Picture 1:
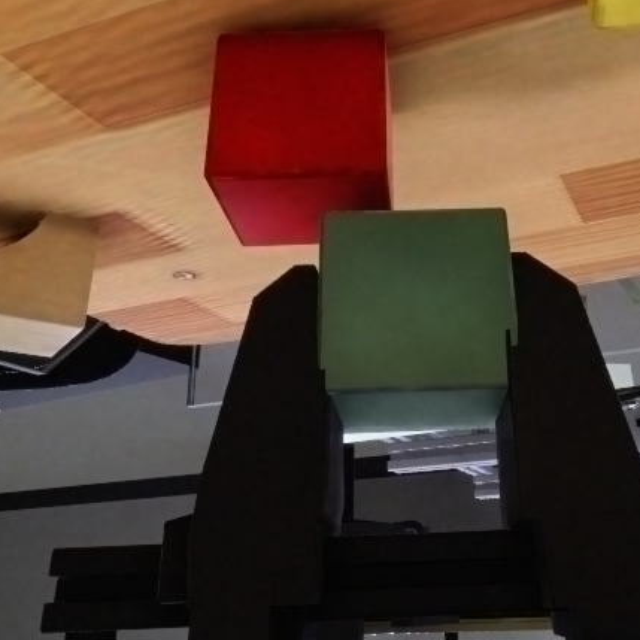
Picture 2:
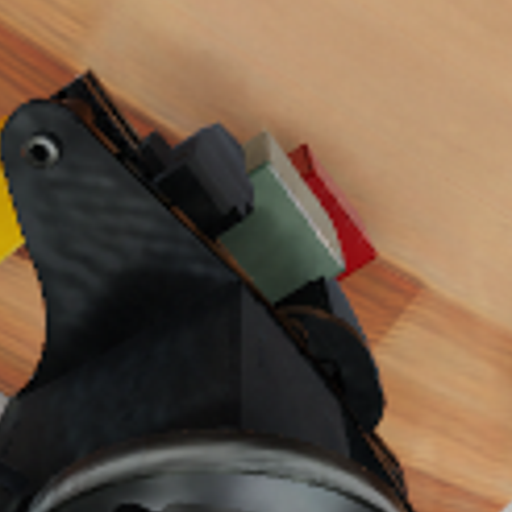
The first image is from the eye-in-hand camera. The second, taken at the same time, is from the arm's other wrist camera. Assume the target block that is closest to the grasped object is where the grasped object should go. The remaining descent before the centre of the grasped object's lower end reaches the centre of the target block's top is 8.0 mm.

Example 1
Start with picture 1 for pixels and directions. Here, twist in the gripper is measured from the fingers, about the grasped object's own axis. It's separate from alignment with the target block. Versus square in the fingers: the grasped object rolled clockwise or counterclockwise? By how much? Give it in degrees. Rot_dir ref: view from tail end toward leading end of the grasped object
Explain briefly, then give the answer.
Across its leading end, its midline runs from (327,248) to (497,244)
Square in the fingers, that would run from (327,249) to (497,243)
So it's rolled about 1° clockwise
=> clockwise, 1 degree
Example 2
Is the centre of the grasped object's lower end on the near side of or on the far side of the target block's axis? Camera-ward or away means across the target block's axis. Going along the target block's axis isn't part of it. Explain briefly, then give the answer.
Picture 1: leading end at (412,246), target block at (306,214)
Picture 2: leading end at (249,208), target block at (300,247)
Let g be the gap along the axis, d the offset away from picture 1's camera, and s the offset to the right in picture 1
s ≈ 18.5 mm
In picture 1 it looks 4.9 mm out along the axis: 0.9 g + 0.43 d - 0.03 s = 4.9
In picture 2 it looks -10.1 mm across the axis (right is positive): 0.94 d - 0.34 s = -10.1
Solving: g = 8.0 mm, d = -4.1 mm
=> near side
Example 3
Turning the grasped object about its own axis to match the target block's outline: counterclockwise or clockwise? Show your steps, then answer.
Across its leading end, its midline runs from (327,248) to (497,244)
Matched to the target block, that would run from (327,249) to (497,243)
So it's rolled about 2° clockwise
=> counterclockwise
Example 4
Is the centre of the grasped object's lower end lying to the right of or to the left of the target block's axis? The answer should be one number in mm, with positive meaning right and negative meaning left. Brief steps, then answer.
Leading end at (412,246), target block at (306,214)
Gap along the axis ≈ 8.0 mm
Pushed straight on, it lands at (411,204)
Its miss has a component of 104.6 px right
Scale that way ≈ 5.67 px/mm
Offset = 104.6 / 5.67 = 18.4 mm
=> 18.4
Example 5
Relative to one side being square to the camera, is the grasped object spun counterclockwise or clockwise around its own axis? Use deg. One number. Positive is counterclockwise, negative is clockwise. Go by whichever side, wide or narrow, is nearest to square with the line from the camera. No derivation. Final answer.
-1
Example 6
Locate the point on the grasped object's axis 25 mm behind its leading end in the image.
(417,391)
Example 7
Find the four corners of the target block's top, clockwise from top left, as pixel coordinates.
(200,177), (387,171), (394,244), (240,249)
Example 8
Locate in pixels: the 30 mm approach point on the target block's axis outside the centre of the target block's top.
(300,381)
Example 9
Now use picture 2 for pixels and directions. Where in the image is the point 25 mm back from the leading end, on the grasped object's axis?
(249,248)
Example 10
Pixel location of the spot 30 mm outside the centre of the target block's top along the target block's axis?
(310,299)
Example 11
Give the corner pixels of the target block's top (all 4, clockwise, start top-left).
(217,235), (314,170), (380,257), (286,318)
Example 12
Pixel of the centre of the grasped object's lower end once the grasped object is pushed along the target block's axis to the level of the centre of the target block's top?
(249,197)
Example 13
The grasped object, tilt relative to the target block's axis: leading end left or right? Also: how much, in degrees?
right, 1 degree
